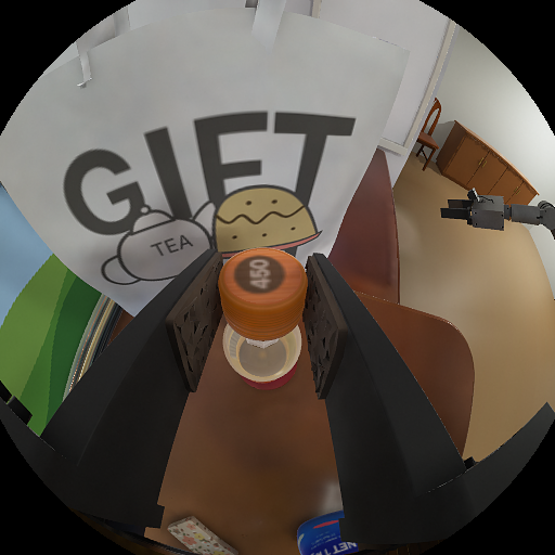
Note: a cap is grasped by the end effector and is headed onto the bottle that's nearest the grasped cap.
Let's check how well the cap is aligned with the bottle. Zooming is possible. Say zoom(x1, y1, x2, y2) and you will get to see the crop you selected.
zoom(170, 230, 330, 390)
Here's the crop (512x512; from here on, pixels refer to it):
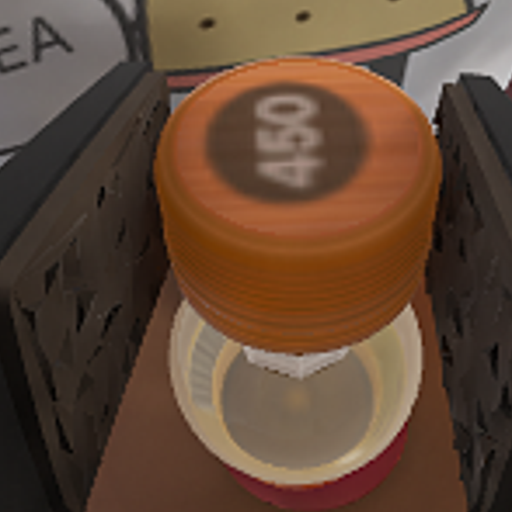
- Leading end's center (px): (298, 244)
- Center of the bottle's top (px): (293, 293)
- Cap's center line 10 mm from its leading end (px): (298, 192)
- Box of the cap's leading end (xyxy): [173, 153, 424, 356]
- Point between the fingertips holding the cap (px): (301, 168)
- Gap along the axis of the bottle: 38.9 mm
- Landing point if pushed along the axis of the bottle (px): (299, 319)

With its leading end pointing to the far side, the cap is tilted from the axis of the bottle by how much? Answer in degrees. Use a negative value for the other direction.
-15.6

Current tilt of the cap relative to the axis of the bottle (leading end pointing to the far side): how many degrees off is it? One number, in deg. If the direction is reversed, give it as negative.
-15.6

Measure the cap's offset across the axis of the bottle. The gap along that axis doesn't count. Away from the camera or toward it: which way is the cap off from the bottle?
toward

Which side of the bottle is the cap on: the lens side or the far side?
the lens side
